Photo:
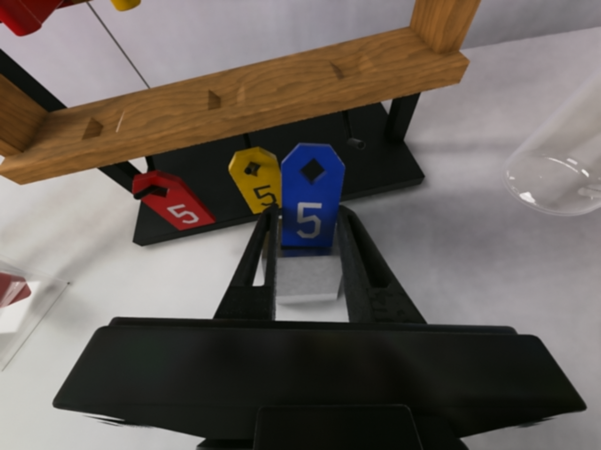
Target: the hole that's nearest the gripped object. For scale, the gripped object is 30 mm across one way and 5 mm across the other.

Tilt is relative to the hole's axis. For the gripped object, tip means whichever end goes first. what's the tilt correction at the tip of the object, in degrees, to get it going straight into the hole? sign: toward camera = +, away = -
-6°

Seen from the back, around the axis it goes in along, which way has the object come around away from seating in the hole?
Clockwise

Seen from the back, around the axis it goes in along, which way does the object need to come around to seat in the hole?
Counterclockwise

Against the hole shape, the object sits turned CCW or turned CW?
CW
